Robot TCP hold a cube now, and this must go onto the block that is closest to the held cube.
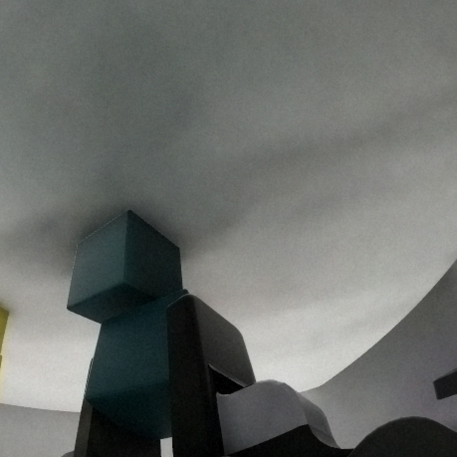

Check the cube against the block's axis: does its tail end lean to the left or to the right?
left
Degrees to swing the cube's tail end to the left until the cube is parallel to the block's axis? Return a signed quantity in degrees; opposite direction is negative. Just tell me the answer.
-3
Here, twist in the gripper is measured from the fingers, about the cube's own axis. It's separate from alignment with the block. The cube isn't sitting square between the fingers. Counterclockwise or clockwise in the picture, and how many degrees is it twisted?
Clockwise, 15°
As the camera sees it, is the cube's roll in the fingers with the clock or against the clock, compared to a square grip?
with the clock
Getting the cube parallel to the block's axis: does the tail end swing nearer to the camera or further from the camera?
further
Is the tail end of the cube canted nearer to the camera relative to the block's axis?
yes
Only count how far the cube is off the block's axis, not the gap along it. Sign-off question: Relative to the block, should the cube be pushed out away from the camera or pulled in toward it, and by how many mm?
Out away from the camera, 1.2 mm
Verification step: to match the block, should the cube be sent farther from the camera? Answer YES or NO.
YES
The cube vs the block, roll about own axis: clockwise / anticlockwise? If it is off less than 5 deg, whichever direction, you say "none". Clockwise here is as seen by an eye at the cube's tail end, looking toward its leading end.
clockwise
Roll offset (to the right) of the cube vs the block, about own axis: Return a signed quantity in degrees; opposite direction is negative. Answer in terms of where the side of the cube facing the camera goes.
11
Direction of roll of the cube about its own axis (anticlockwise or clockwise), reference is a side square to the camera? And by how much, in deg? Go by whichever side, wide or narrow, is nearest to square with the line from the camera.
anticlockwise, 28 deg
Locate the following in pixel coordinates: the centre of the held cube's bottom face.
(164, 334)
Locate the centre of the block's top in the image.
(125, 313)
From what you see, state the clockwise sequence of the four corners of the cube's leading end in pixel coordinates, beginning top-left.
(100, 319), (186, 286), (222, 346), (147, 370)
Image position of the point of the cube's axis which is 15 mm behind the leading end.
(164, 378)
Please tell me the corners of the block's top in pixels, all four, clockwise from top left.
(64, 309), (125, 281), (186, 314), (125, 334)
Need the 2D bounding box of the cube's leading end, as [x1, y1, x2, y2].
[100, 286, 222, 370]
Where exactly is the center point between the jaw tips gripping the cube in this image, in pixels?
(163, 345)
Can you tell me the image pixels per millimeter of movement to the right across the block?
3.4
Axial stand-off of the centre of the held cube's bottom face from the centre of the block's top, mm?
7.1 mm
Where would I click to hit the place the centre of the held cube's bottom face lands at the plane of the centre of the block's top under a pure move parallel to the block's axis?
(163, 312)
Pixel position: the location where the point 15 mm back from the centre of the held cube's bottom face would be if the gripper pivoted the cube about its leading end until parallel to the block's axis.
(166, 387)
